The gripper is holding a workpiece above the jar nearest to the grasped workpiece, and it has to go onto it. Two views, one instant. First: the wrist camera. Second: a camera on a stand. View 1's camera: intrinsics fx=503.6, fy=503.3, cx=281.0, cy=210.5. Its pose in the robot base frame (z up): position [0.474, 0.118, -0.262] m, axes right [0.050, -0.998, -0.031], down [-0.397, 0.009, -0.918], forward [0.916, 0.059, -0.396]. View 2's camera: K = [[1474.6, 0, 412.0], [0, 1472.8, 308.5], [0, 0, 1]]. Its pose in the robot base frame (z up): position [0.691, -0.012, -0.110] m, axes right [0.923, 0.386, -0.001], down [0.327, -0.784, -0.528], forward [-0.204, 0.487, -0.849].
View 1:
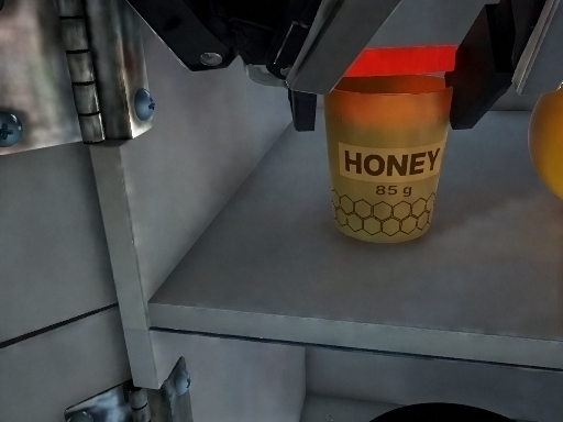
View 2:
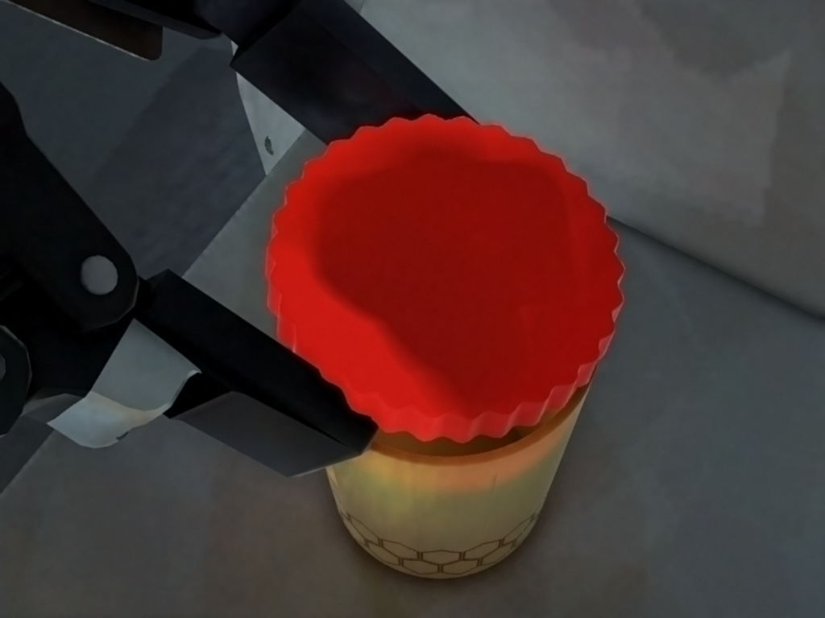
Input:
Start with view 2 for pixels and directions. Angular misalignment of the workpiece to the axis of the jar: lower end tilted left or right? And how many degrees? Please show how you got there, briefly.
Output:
Lower end at (441,285)
10 mm back along its center line: (450,247)
If it were straight, that would be at (442,245)
The difference has a component of 8.1 px right
At about 7.28 px/mm, that's 8.1 / 7.28 = 1.1 mm
Its tail end leans asin(1.1 / 10) = 6° that way, so its lower end points left
Answer: 6° left
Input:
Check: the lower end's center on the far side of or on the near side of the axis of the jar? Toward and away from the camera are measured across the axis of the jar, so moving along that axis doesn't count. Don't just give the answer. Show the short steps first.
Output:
View 2: lower end at (441,285), jar at (444,323)
View 1: lower end at (377,73), jar at (387,82)
Let g be the gap along the axis, d the offset away from view 2's camera, and s the offset to the right in view 2
s ≈ -0.7 mm
In view 2 it looks 5.5 mm out along the axis: 0.52 g + 0.85 d = 5.5
In view 1 it looks 3.1 mm out along the axis: 0.99 g - 0.08 d + 0.14 s = 3.1
Solving: g = 3.6 mm, d = 4.3 mm
Answer: far side
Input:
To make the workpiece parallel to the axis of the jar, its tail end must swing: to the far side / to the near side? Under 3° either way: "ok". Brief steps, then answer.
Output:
Lower end at (441,285)
10 mm back along its center line: (450,247)
If it were straight, that would be at (442,245)
The difference has a component of 1.4 px to the near side
At about 6.01 px/mm, that's 1.4 / 6.01 = 0.2 mm
Its tail end leans asin(0.2 / 10) = 1° that way, so its lower end points to the far side
Answer: ok
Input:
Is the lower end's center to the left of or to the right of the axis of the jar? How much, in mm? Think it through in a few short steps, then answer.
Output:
Lower end at (441,285), jar at (444,323)
Gap along the axis ≈ 3.5 mm
Pushed straight on, it lands at (441,298)
Its miss has a component of 4.6 px left
Scale that way ≈ 6.93 px/mm
Offset = 4.6 / 6.93 = 0.7 mm
Answer: 0.7 mm left
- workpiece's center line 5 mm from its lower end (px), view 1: (377,57)
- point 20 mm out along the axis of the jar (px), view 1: (390,20)
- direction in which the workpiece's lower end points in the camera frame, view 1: [0.04, 0.96, 0.29]
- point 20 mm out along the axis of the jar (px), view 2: (447,245)
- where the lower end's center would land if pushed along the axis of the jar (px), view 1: (377,83)
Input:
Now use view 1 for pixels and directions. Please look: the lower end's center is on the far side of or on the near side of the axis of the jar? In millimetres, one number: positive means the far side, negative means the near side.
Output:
-2.6
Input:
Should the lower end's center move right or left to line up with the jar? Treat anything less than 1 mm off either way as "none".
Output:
right
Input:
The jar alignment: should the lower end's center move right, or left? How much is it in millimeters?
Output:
3.5 mm right
